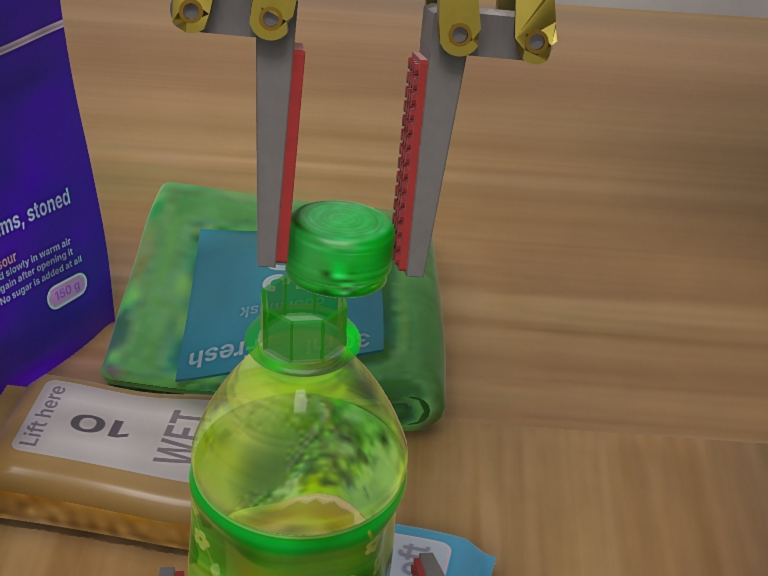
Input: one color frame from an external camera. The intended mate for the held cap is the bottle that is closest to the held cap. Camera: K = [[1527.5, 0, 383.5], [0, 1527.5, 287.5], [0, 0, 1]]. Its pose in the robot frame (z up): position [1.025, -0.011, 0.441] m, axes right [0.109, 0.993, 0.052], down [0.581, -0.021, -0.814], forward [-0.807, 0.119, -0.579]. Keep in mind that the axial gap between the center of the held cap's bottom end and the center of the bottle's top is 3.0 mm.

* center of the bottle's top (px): [304, 298]
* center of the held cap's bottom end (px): [335, 275]
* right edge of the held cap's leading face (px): [386, 279]
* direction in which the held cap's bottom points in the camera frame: [-0.11, 0.89, 0.45]
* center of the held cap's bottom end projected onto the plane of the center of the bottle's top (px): [335, 283]
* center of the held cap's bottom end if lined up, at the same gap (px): [304, 289]
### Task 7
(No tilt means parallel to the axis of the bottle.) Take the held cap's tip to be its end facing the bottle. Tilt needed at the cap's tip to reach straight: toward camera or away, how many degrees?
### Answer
Away, 8.6°
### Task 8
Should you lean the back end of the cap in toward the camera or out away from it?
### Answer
toward
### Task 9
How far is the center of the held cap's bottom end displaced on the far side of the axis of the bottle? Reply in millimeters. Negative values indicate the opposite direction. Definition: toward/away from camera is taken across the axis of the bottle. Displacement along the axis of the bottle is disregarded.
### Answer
7.4
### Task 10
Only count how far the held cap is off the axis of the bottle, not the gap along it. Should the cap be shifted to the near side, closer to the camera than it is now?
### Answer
Yes
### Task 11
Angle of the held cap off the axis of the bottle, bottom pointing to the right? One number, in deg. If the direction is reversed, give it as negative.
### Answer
-3.4
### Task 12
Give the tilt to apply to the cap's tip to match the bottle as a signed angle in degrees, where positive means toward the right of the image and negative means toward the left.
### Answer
+3.4°
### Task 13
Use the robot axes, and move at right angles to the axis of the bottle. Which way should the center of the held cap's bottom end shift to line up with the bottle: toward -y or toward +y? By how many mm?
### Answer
-y, 9.2 mm
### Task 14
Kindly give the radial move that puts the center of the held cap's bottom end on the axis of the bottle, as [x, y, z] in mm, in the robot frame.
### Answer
[6.6, -9.2, 0.0]
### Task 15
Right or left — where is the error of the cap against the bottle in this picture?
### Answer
Right
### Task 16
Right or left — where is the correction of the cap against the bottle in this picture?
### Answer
Left
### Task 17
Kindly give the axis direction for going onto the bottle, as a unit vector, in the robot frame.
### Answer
[0.00, 0.00, -1.00]
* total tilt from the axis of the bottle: 9.2 deg
